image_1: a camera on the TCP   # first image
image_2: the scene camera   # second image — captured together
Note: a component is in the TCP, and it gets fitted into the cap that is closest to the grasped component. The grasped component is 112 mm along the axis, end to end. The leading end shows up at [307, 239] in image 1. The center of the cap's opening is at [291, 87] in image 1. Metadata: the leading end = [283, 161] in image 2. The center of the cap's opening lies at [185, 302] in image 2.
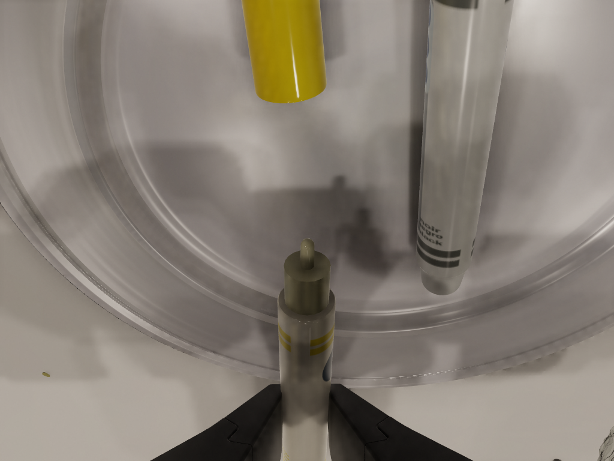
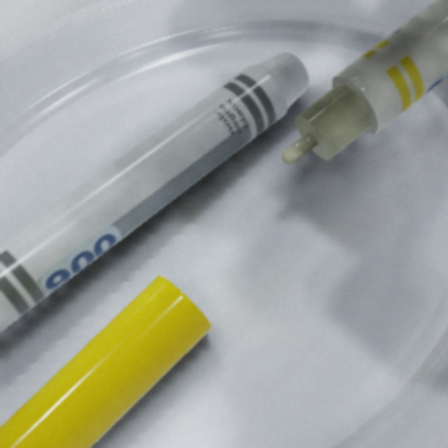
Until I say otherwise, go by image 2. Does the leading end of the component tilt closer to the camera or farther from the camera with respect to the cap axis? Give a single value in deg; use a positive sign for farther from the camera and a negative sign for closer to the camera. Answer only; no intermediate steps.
3

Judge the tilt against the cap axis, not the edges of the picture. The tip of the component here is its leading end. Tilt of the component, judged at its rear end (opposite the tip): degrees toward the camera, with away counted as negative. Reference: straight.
3°

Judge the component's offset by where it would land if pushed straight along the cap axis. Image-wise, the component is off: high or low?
High

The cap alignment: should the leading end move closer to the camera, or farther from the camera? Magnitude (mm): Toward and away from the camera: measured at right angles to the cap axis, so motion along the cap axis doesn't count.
farther, 6.9 mm

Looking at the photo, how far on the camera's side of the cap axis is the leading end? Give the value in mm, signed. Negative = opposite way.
6.9

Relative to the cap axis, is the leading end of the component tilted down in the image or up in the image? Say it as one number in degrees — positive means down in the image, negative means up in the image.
-5

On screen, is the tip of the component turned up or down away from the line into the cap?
up
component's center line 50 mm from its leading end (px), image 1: [305, 375]
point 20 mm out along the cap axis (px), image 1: [301, 171]
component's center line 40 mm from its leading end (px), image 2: [426, 50]
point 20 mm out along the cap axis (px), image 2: [257, 231]
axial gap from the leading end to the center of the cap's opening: 32.0 mm
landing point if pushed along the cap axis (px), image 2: [163, 274]
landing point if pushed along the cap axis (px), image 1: [291, 108]

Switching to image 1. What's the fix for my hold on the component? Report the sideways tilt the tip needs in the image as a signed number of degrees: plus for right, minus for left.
-6°

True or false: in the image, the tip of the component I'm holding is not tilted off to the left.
True
